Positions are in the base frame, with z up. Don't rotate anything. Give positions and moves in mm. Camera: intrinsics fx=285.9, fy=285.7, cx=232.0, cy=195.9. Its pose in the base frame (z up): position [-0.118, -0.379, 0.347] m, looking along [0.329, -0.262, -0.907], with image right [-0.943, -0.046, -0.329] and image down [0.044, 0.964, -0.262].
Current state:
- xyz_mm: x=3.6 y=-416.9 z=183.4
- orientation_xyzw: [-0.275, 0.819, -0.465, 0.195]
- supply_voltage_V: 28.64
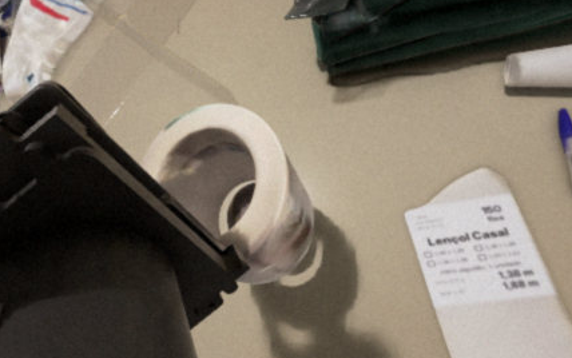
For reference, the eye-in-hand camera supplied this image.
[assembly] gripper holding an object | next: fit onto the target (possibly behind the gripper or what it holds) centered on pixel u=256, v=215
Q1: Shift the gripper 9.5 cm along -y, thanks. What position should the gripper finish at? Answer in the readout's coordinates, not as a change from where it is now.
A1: x=3.6 y=-511.9 z=183.4
